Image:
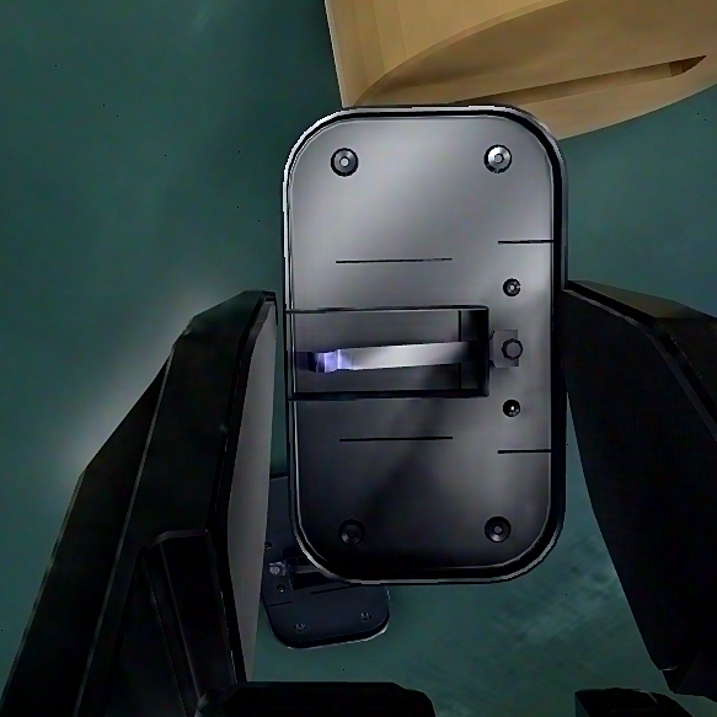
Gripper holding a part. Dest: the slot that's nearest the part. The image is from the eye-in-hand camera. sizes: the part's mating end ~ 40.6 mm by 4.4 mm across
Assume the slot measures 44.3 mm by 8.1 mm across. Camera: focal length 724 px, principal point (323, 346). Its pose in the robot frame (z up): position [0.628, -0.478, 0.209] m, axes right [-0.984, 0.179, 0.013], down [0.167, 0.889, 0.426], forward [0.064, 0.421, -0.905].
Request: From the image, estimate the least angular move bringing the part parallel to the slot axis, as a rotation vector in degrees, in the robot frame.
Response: [6, -4, 8]
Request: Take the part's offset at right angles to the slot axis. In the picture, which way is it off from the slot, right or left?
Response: left
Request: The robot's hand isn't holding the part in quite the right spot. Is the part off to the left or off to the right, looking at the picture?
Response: It's off to the left.
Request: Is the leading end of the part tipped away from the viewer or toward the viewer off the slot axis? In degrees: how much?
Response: 4° toward
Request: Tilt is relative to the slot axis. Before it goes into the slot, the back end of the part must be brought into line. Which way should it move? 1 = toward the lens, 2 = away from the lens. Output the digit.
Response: 1
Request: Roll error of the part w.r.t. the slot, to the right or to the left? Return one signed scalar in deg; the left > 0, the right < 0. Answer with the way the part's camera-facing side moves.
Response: -2
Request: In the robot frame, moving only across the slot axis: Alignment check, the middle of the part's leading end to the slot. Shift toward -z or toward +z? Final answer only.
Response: -z
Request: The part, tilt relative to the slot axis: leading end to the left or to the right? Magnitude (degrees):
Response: 10° right
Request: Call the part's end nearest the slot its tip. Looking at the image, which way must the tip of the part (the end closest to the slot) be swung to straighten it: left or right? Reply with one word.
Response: left
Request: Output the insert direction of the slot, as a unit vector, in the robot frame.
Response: [0.00, -0.90, -0.44]
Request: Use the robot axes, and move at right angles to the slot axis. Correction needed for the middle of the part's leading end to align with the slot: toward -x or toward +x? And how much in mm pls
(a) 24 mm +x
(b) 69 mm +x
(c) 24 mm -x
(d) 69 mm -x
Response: c
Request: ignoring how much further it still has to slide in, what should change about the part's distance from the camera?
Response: make it farther
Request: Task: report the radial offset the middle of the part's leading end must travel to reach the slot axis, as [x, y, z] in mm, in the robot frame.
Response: [-24.1, 7.1, -14.6]
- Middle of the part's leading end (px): (421, 107)
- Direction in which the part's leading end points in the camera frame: [-0.02, -1.00, -0.09]
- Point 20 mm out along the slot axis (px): (579, 211)
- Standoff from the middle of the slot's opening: 4 mm
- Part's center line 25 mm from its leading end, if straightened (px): (451, 281)
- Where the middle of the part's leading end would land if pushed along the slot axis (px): (416, 81)
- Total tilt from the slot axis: 10°
